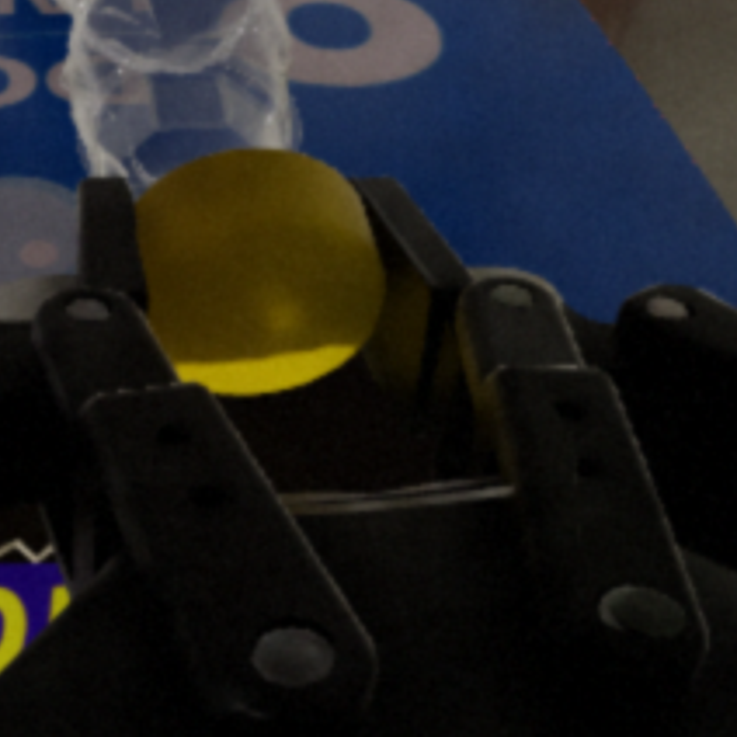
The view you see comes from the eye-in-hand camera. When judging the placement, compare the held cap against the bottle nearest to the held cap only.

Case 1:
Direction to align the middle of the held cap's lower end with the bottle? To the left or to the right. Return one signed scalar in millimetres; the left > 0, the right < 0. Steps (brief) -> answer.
Leading end at (243, 240), bottle at (190, 197)
Gap along the axis ≈ 11.0 mm
Pushed straight on, it lands at (234, 190)
Its miss has a component of 43.8 px to the right
Scale that way ≈ 6.73 px/mm
Offset = 43.8 / 6.73 = 6.5 mm
Answer: 6.5
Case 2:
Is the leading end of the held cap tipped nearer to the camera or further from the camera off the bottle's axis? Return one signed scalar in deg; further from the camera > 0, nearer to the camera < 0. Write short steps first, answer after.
Leading end at (243, 240)
10 mm back along its center line: (254, 291)
If it were straight, that would be at (253, 290)
The difference has a component of 1.0 px further from the camera
At about 5.06 px/mm, that's 1.0 / 5.06 = 0.2 mm
Its tail end leans asin(0.2 / 10) = 1° that way, so its leading end points nearer to the camera
Answer: -1
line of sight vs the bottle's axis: 41 deg
